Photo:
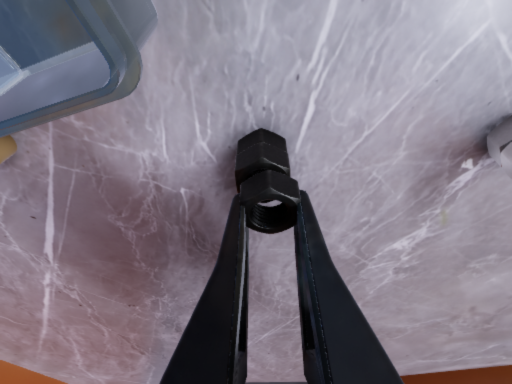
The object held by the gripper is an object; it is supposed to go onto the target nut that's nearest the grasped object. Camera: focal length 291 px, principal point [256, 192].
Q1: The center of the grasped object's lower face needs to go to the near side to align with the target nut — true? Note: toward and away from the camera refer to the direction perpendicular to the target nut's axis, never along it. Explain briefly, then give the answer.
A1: Leading end at [269, 192], target nut at [263, 183]
Gap along the axis ≈ 3.6 mm
Pushed straight on, it lands at [269, 187]
Its miss has a component of 3.5 px to the far side
Scale that way ≈ 1.71 px/mm
Offset = 3.5 / 1.71 = 2.0 mm
Answer: yes
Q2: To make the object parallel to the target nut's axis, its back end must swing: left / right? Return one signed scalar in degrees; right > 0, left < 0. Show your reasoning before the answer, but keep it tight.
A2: Leading end at [269, 192]
10 mm back along its center line: [270, 209]
If it were straight, that would be at [270, 209]
The difference has a component of 0.1 px left
At about 2.49 px/mm, that's 0.1 / 2.49 = 0.0 mm
Its back end leans asin(0.0 / 10) = 0° that way
Answer: 0
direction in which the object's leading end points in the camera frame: [0.00, -0.68, 0.74]
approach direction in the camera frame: [0.00, -0.69, 0.73]
